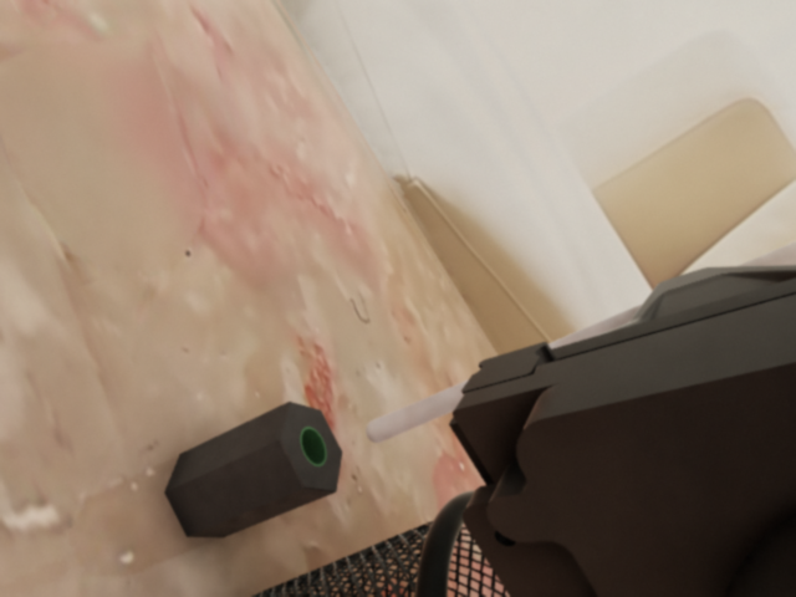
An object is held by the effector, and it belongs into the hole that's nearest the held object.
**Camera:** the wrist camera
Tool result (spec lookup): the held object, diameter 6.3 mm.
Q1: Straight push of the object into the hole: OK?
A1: No. Shift the object 3.1 mm up in the image and 2.7 mm away from the camera. Then slide it straight in.
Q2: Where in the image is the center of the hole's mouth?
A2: (313, 446)
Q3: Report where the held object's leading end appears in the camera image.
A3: (367, 435)
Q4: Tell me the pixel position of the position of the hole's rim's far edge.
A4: (322, 442)
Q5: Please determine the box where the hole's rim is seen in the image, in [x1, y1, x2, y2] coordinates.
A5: [301, 428, 325, 464]
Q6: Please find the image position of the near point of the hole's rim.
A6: (304, 450)
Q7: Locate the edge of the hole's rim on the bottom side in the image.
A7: (320, 463)
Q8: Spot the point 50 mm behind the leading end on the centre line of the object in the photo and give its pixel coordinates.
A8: (533, 364)
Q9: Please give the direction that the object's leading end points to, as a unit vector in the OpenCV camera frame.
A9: [-0.83, 0.42, 0.38]
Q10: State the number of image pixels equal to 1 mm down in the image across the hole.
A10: 3.5
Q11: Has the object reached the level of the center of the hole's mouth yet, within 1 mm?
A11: no
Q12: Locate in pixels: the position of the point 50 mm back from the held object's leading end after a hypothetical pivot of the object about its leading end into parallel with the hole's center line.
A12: (533, 363)
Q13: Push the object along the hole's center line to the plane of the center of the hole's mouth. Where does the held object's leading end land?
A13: (312, 458)
